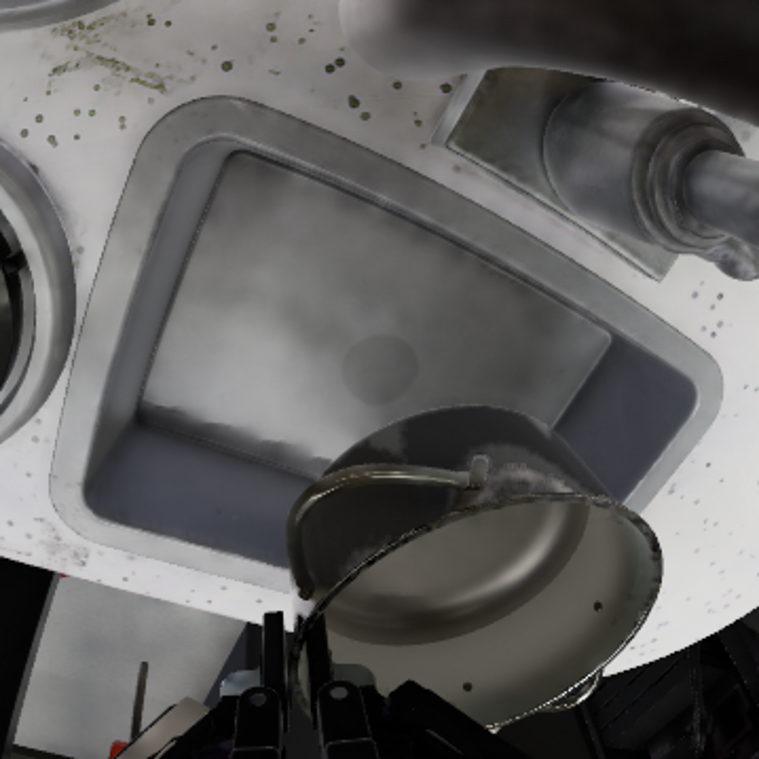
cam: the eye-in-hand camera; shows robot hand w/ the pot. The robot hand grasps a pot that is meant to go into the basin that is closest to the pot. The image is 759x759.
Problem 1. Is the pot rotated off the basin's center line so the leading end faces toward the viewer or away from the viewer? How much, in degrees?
5 deg toward

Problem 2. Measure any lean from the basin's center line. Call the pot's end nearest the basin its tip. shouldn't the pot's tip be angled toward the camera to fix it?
no

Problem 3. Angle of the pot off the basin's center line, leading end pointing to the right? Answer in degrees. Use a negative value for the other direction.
-4

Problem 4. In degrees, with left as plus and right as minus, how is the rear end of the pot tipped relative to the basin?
-4°

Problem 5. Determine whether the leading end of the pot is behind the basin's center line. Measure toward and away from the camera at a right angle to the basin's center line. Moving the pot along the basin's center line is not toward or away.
Yes

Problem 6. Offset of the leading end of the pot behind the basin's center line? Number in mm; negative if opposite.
+26.3

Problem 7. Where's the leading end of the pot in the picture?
(435, 521)

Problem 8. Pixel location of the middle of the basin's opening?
(402, 441)

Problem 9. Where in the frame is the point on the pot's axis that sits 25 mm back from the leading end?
(455, 568)

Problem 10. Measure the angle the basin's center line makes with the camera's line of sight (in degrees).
33

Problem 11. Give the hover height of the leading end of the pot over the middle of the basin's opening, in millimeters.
20.8

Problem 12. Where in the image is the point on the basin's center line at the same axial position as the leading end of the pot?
(412, 472)

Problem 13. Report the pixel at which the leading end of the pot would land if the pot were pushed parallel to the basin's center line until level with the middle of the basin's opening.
(425, 490)

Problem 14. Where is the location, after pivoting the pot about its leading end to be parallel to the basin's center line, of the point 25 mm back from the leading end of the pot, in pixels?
(449, 565)
